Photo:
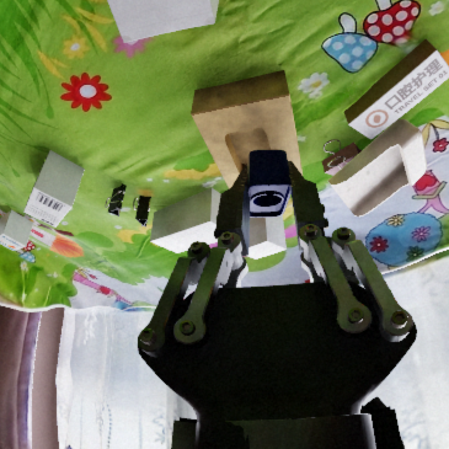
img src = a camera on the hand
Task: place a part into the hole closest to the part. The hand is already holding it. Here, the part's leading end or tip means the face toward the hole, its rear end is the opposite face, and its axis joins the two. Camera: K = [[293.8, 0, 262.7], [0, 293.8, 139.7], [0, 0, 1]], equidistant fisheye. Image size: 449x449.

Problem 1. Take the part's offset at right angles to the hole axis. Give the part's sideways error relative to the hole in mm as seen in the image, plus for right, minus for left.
+8.0 mm
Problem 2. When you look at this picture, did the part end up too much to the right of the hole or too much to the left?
right
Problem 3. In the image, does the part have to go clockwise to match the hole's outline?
No.
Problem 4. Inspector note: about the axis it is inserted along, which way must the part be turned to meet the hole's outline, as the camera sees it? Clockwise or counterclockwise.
counterclockwise
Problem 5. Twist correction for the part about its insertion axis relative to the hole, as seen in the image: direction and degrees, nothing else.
counterclockwise 15.1°
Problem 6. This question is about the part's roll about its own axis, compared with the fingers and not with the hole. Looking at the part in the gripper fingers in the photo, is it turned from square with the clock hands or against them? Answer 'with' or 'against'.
with
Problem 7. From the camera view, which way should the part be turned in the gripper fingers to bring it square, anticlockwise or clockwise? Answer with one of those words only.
anticlockwise
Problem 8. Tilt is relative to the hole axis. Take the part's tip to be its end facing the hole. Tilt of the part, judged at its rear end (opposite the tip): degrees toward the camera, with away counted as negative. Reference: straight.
-6.3°
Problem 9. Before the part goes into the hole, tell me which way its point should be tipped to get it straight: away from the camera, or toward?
Away
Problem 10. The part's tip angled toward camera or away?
toward
